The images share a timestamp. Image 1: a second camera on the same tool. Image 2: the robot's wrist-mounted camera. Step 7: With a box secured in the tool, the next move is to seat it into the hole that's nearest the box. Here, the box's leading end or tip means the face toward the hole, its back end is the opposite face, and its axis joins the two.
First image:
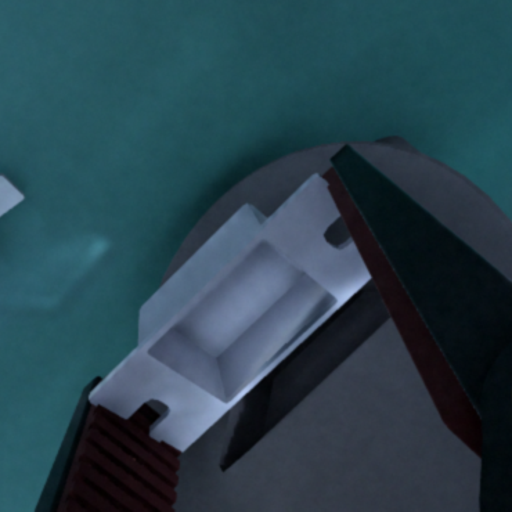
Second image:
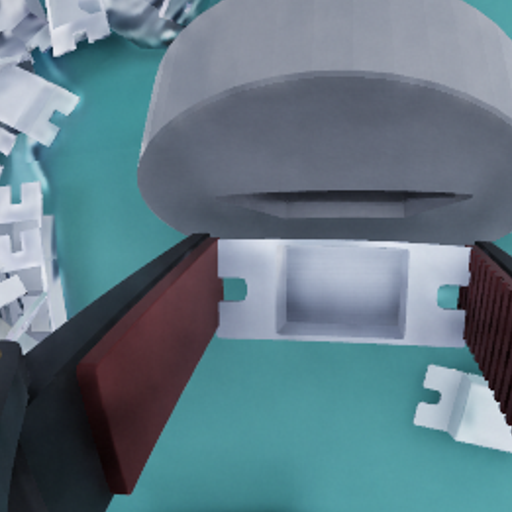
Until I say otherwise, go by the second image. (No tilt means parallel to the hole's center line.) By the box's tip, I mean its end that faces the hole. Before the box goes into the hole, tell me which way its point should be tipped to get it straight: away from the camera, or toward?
Away
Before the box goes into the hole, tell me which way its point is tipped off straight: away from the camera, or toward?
Toward
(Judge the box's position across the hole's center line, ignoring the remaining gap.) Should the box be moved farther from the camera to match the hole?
No
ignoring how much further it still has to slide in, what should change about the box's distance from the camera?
make it closer
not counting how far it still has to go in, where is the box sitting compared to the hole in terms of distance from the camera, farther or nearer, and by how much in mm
farther, 2 mm
